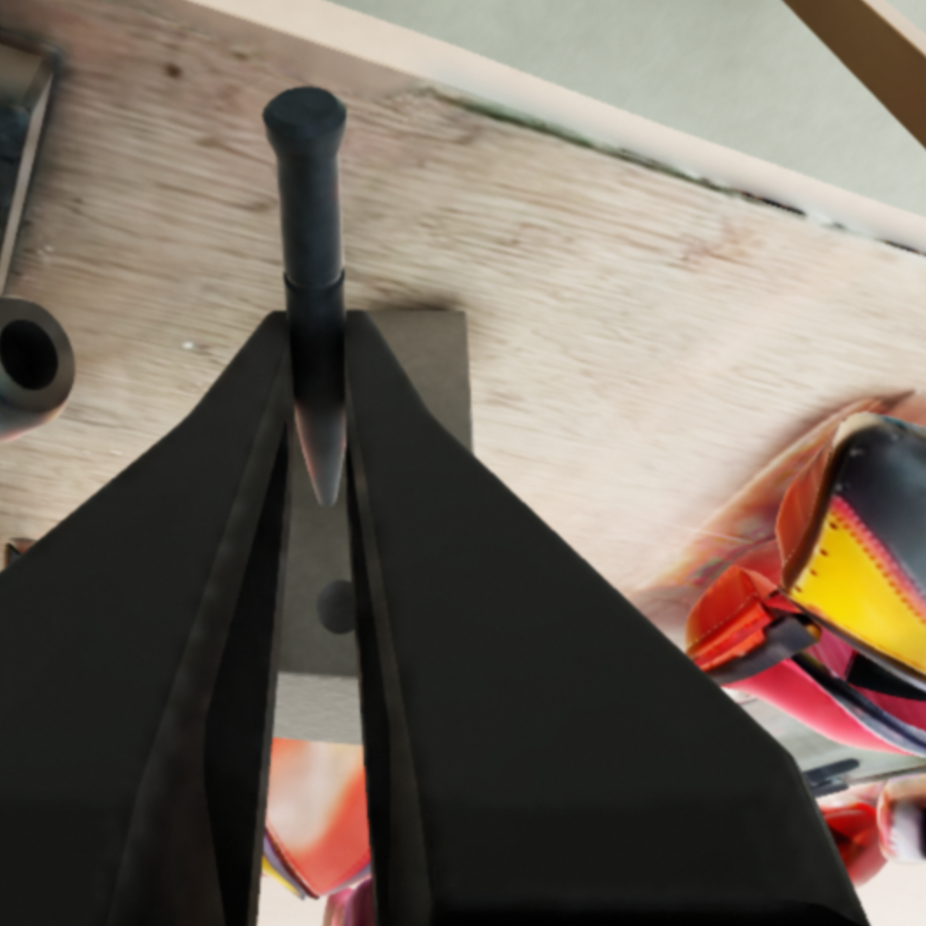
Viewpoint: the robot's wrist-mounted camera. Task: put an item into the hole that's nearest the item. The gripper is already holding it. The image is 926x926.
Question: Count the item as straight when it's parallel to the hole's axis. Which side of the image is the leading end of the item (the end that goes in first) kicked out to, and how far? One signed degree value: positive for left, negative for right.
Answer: 4°

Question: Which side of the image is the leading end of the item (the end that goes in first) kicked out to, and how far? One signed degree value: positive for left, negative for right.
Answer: 4°

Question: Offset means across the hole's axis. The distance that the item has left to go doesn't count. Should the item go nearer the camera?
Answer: Yes

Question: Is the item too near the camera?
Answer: No

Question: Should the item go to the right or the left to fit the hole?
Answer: It should go to the left.

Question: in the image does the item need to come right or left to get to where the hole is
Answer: left

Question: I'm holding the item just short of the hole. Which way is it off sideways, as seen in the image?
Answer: Right.
